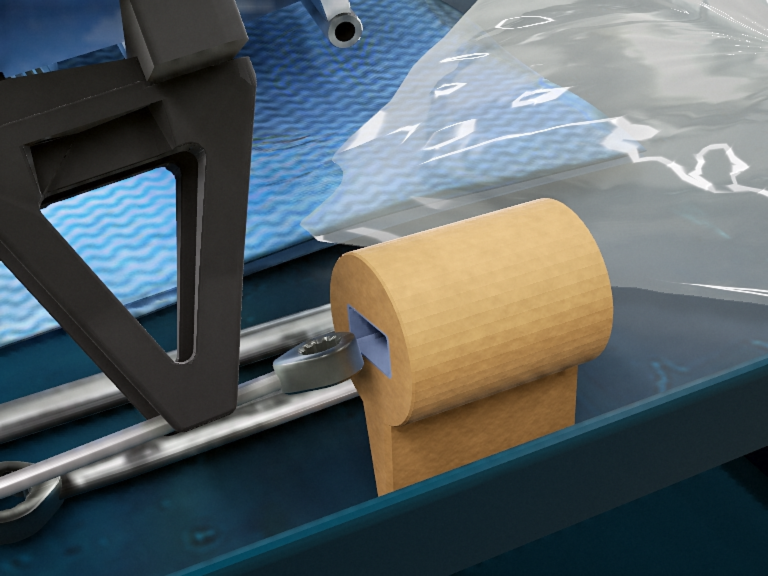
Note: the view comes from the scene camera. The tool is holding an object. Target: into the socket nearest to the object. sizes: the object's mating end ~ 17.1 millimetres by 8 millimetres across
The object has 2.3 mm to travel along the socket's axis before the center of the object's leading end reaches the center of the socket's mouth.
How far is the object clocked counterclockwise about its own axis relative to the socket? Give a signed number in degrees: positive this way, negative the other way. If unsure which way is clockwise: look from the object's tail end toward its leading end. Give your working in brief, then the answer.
Across its leading end, its midline runs from (353, 332) to (363, 363)
Matched to the socket, that would run from (354, 333) to (361, 361)
So it's rolled about 14° counterclockwise
=> +14
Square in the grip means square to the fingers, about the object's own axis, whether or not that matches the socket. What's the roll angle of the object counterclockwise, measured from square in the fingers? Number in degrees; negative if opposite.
-10
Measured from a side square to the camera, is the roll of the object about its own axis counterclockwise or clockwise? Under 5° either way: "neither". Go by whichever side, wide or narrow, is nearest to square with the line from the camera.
Clockwise
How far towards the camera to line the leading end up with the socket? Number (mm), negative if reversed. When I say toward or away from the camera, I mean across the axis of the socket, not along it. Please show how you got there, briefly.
Leading end at (358, 347), socket at (368, 340)
Gap along the axis ≈ 2.3 mm
Pushed straight in, it lands at (366, 345)
Its miss has a component of 3.2 px away from the camera
Scale that way ≈ 1.55 px/mm
Offset = 3.2 / 1.55 = 2.1 mm
=> +2.1
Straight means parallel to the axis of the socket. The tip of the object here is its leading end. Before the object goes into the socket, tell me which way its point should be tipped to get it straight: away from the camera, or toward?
Away
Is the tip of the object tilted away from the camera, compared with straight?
No
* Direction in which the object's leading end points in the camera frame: [0.90, -0.35, 0.25]
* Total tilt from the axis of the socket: 9°
